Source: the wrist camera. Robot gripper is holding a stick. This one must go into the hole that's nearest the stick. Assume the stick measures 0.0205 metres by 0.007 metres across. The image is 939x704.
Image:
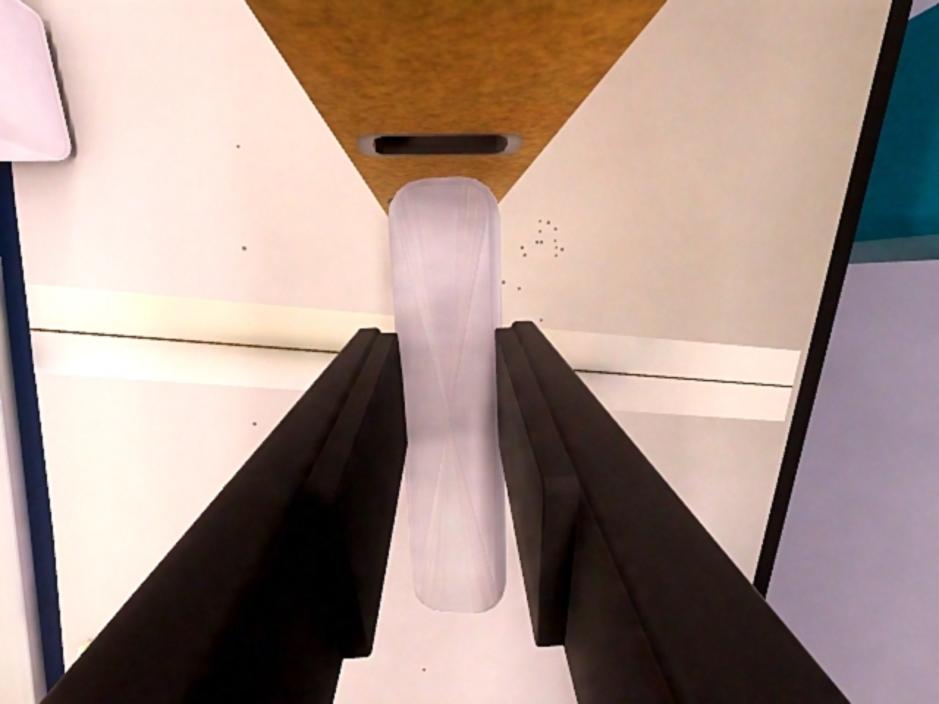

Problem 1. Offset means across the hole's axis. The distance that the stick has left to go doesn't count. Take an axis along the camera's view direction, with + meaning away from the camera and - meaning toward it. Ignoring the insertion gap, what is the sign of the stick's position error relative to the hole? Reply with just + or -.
+
